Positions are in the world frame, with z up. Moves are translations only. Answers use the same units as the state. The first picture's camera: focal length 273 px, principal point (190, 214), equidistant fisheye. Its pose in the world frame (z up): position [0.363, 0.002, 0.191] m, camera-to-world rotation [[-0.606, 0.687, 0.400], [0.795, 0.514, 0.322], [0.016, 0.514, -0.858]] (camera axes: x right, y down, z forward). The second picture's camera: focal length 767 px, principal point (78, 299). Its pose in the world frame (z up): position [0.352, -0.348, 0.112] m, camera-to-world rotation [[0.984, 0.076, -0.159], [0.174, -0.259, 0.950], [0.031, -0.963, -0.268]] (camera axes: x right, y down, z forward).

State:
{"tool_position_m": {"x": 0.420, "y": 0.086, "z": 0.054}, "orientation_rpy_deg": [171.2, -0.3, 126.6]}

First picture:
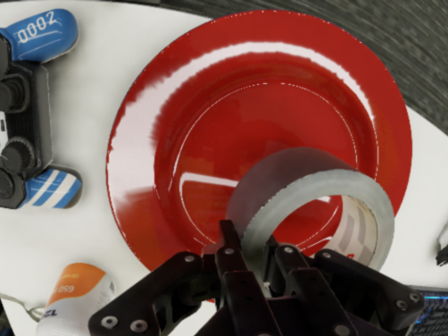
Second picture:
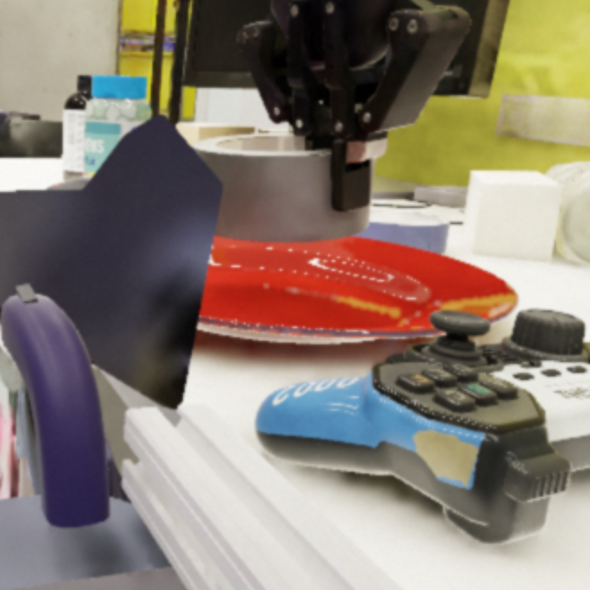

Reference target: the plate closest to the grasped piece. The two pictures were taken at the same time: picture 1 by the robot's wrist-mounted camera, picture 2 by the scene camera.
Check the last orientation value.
[171.2, -0.3, 126.6]
